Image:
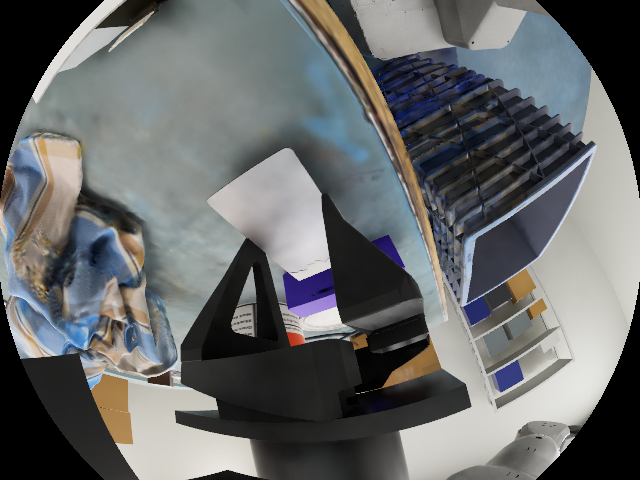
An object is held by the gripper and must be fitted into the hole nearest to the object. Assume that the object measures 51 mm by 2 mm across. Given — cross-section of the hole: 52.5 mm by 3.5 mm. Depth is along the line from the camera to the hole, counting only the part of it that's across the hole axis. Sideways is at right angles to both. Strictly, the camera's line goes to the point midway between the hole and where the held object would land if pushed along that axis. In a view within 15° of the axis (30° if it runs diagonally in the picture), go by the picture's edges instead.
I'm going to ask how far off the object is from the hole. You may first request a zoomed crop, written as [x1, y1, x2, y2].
[220, 140, 410, 330]
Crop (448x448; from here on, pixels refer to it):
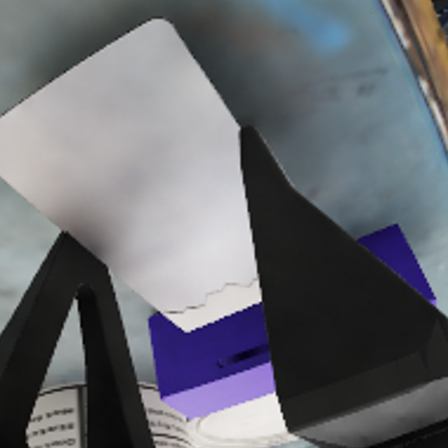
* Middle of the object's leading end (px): (254, 301)
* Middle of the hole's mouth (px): (282, 342)
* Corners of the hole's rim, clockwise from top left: (215, 361), (347, 313), (350, 321), (216, 369)
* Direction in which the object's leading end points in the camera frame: [0.44, 0.54, 0.71]
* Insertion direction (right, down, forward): [0.31, 0.55, 0.78]
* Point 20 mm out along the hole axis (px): (268, 319)
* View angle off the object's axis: 38°
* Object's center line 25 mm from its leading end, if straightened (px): (229, 260)
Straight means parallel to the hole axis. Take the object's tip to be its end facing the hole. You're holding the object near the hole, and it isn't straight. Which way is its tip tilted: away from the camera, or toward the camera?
toward
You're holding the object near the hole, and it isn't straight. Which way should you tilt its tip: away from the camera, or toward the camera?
away
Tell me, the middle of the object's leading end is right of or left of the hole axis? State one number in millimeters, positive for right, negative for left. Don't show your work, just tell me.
-0.6
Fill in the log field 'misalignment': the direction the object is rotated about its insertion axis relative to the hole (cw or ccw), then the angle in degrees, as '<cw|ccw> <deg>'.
cw 2
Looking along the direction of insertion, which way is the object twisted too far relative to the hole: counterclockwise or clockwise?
clockwise
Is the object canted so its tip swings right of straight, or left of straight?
Right
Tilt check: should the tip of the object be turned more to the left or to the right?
left
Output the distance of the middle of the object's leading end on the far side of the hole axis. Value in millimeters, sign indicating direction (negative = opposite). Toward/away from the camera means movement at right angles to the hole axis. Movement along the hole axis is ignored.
-0.2
